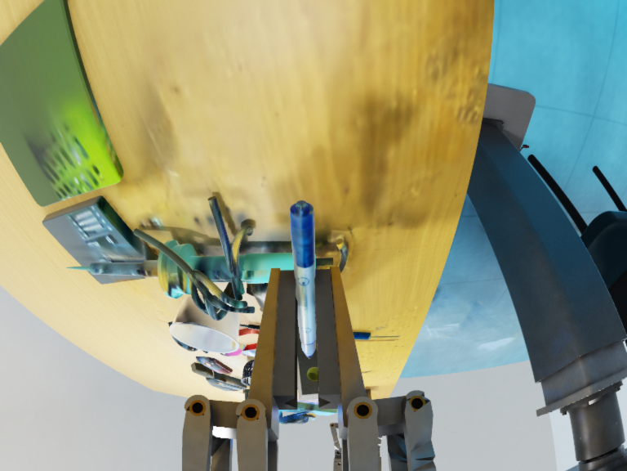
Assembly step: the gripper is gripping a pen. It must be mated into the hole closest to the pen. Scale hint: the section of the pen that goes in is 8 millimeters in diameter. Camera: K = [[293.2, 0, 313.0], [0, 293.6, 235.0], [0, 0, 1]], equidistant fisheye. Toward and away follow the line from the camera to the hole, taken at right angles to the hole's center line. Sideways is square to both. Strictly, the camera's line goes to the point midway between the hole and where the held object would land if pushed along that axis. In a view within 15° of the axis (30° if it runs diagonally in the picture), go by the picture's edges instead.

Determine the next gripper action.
Swing the pen's rear end 10.8° to the right and 4.5° nearer to the camera, pivoting on its leading end. Shift the pen 8.0 mm to the right and 3.2 mm nearer to the camera. Then guide it straight in.
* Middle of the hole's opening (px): [314, 374]
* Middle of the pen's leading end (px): [309, 358]
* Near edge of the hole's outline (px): [311, 380]
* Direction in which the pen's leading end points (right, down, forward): [0.01, 0.77, 0.64]
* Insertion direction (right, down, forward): [-0.13, 0.67, 0.73]
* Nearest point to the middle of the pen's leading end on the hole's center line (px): [318, 366]
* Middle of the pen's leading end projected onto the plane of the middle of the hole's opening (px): [306, 366]
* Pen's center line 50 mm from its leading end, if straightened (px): [320, 330]
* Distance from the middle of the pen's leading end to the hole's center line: 8.6 mm
